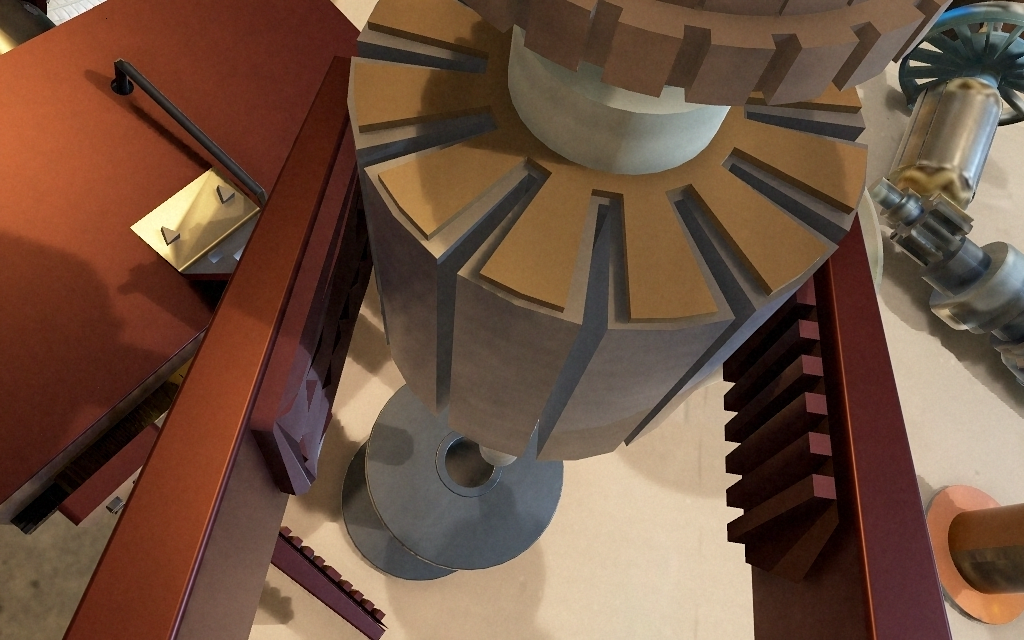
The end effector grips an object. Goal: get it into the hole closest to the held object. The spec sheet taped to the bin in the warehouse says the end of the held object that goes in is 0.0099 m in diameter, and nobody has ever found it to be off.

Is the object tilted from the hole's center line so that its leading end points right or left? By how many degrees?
right, 13 degrees
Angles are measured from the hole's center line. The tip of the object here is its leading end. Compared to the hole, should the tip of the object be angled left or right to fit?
Left.
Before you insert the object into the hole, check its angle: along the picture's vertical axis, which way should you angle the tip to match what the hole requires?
Up
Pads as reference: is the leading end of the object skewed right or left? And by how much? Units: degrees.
0 degrees
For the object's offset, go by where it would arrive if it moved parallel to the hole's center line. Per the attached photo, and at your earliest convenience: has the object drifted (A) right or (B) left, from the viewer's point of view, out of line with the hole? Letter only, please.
A
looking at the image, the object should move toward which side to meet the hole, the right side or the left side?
the left side
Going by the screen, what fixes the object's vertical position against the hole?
Bring it higher
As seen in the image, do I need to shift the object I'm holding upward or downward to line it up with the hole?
upward
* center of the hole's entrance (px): [470, 461]
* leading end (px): [499, 447]
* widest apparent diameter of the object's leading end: 41 px
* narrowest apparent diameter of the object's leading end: 40 px
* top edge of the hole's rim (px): [470, 436]
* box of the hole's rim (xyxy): [445, 436, 494, 487]
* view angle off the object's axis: 16 degrees
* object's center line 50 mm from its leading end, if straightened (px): [582, 388]
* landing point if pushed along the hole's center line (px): [475, 464]
